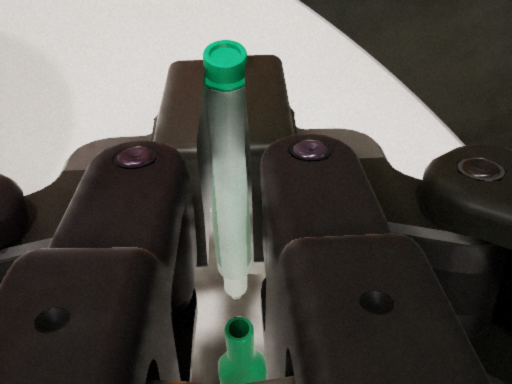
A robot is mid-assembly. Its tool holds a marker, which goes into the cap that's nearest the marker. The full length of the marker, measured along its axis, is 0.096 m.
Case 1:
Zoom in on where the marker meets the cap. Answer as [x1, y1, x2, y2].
[170, 200, 330, 360]
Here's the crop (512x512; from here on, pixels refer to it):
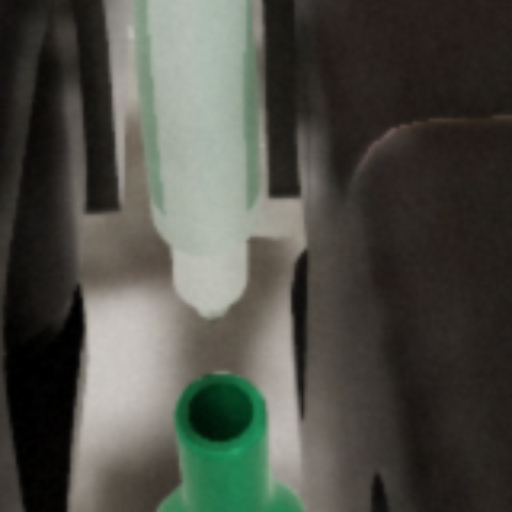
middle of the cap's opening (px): (220, 412)
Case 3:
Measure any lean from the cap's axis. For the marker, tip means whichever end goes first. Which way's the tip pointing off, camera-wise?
Away from the camera.
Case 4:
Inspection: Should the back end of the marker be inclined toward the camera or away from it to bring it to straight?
The back end should be inclined 6° away from the camera.
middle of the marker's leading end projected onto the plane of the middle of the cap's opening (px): (222, 426)
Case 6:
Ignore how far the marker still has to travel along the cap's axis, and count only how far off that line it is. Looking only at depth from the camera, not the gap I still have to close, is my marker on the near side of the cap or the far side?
It's on the near side.
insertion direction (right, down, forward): [0.03, 0.69, 0.73]
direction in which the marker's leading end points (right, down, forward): [0.00, 0.61, 0.79]
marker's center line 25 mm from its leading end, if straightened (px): (198, 164)
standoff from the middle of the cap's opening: 21.4 mm
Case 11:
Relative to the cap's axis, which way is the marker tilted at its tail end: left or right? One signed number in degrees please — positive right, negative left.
1
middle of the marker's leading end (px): (212, 318)
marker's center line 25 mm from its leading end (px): (206, 187)
